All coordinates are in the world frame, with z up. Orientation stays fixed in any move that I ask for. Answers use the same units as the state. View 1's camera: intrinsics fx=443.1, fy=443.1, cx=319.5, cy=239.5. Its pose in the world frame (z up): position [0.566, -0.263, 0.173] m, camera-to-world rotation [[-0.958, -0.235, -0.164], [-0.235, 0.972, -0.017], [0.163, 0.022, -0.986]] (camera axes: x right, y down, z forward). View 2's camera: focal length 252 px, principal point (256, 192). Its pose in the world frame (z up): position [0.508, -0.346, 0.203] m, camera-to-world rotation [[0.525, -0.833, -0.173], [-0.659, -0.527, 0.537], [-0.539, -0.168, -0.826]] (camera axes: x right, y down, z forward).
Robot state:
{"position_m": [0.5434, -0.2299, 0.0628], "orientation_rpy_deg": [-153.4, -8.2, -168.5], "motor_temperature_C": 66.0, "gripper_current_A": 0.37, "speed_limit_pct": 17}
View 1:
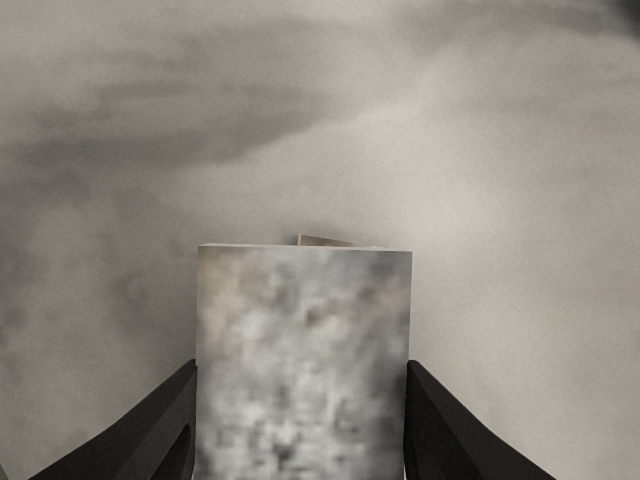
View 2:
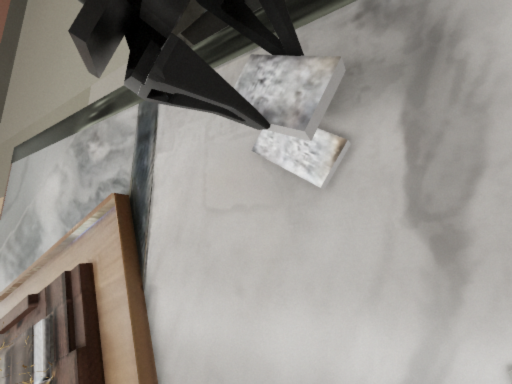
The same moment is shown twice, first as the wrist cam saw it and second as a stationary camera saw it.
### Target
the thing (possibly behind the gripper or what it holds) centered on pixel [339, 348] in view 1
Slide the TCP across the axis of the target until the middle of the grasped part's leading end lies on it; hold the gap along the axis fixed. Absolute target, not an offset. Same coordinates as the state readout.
[0.5227, -0.2308, 0.0628]
